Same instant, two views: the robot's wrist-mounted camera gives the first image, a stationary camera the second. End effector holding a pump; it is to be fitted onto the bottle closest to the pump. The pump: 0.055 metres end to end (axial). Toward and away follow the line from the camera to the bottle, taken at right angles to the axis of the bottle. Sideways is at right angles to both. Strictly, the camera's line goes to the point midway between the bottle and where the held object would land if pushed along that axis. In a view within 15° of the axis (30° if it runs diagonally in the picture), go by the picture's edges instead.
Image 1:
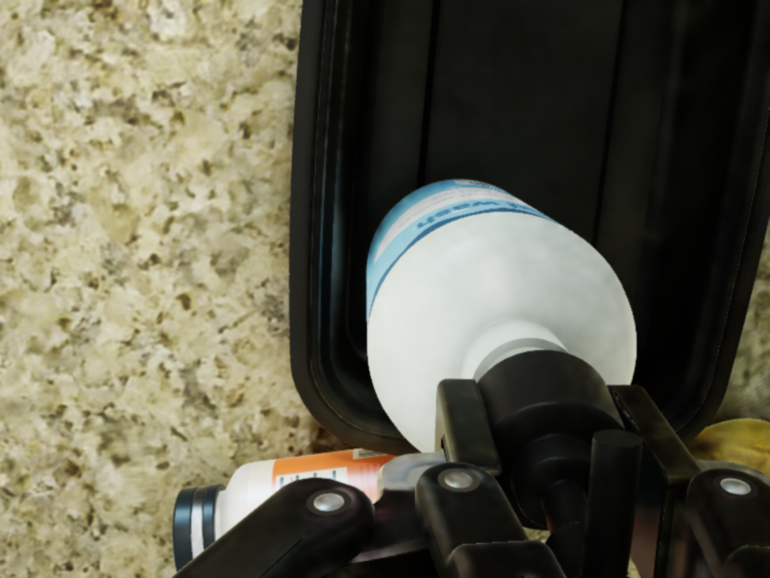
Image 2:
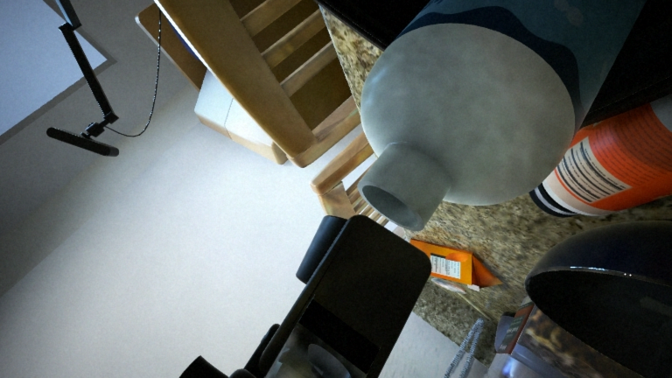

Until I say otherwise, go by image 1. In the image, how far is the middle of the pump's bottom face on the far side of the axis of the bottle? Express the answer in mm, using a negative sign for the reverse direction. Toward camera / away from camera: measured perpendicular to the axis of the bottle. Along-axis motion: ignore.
0
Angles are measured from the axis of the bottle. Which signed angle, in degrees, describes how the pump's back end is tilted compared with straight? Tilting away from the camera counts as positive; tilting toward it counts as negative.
+11°
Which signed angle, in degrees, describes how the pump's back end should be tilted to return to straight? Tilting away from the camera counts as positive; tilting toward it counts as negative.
-11°
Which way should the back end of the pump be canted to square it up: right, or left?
It should be canted right.
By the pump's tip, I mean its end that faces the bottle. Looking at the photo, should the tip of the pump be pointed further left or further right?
It should be pointed further left.
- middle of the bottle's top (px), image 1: [527, 394]
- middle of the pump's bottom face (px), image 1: [538, 410]
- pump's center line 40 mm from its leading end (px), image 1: [580, 555]
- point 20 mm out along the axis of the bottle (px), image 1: [547, 428]
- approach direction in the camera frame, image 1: [-0.03, -0.20, 0.98]
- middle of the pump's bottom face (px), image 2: [365, 235]
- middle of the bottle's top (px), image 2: [388, 207]
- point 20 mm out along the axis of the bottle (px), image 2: [349, 259]
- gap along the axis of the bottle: 11 mm
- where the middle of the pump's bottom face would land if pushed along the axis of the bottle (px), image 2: [387, 206]
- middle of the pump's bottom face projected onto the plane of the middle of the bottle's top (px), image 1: [527, 392]
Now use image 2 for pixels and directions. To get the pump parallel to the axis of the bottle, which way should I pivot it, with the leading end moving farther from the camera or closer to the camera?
farther
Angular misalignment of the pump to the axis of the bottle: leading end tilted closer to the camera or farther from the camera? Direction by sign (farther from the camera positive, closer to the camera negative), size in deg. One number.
-2
